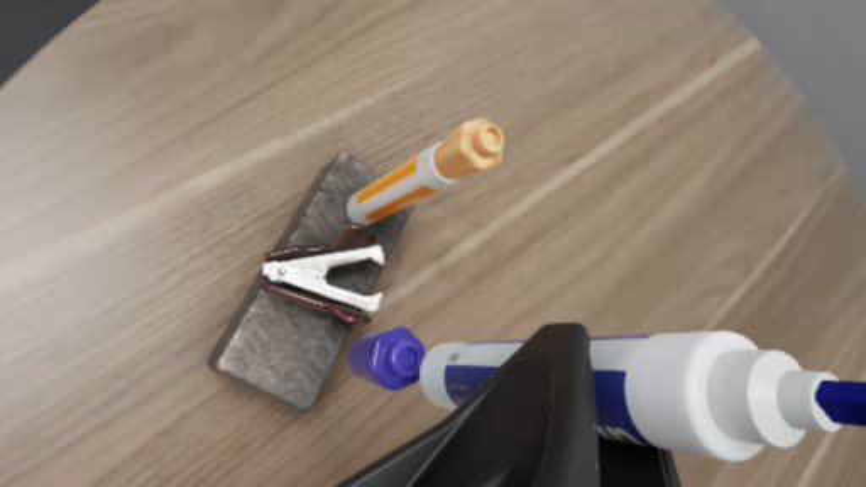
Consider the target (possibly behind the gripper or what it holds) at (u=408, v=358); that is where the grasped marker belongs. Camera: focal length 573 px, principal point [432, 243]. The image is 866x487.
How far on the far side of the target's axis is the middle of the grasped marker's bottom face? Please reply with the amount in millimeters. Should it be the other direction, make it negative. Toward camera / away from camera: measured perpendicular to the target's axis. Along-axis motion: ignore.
5.6
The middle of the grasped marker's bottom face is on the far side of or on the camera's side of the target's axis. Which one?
Far side
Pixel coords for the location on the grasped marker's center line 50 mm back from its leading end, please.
[554, 382]
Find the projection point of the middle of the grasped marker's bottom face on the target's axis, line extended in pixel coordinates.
[430, 359]
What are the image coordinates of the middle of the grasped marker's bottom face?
[447, 374]
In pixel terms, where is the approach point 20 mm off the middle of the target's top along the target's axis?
[442, 359]
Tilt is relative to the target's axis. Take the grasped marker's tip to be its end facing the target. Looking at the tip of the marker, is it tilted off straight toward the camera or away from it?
Away
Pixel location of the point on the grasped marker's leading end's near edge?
[418, 373]
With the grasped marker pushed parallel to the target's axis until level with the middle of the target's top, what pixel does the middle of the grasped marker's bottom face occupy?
[424, 373]
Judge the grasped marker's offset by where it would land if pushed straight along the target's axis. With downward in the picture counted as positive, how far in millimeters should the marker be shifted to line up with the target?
-4.1 mm
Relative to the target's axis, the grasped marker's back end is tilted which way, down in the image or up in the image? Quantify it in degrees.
0°
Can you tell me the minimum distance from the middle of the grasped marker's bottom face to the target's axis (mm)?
6.9 mm
